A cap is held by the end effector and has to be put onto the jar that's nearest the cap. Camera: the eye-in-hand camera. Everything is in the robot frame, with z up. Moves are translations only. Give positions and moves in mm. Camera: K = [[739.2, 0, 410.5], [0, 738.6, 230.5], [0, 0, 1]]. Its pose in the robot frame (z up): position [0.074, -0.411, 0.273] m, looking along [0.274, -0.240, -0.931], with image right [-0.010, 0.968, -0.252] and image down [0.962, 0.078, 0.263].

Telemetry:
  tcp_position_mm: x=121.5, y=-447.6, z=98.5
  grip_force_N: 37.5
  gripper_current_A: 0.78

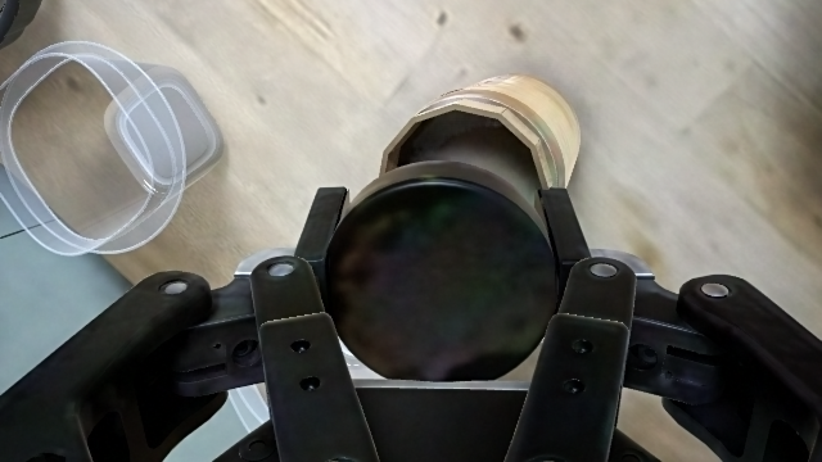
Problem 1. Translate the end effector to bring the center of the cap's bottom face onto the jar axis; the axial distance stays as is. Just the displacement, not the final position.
x=-11.8, y=0.0, z=0.0
